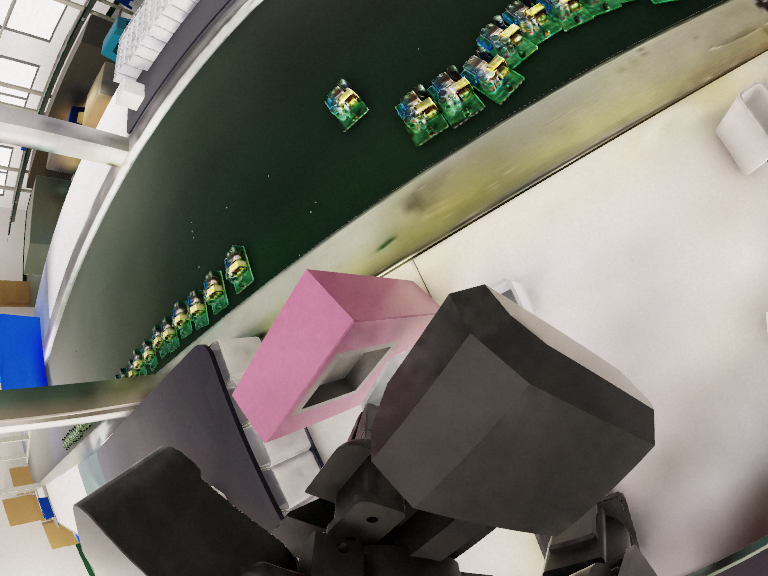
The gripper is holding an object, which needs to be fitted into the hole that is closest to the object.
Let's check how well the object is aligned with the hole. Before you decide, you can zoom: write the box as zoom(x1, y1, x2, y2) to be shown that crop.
zoom(210, 240, 490, 520)
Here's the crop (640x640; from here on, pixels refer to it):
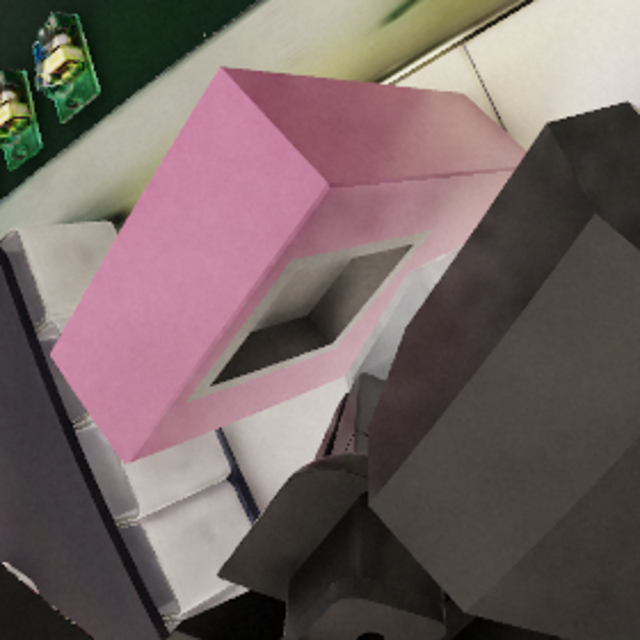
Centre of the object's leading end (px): [436, 293]
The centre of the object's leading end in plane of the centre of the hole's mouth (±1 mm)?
No
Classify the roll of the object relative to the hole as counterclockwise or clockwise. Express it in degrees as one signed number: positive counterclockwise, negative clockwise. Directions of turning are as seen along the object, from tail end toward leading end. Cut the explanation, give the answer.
9.9
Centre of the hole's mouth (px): [317, 312]
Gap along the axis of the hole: 15 mm
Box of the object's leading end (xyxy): [342, 213, 519, 379]
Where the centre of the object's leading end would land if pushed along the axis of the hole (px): [393, 248]
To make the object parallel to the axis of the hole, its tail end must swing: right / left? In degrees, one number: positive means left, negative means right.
4.1
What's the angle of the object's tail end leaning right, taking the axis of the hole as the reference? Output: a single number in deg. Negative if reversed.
4.1
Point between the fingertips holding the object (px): [374, 397]
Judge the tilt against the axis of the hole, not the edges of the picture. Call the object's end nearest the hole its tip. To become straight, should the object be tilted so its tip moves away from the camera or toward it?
It should be tilted so its tip moves toward the camera.
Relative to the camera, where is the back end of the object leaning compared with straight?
Toward the camera
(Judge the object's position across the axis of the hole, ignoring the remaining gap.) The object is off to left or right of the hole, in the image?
Right
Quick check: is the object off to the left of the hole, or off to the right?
It's off to the right.
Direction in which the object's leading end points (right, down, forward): [-0.71, -0.58, 0.41]
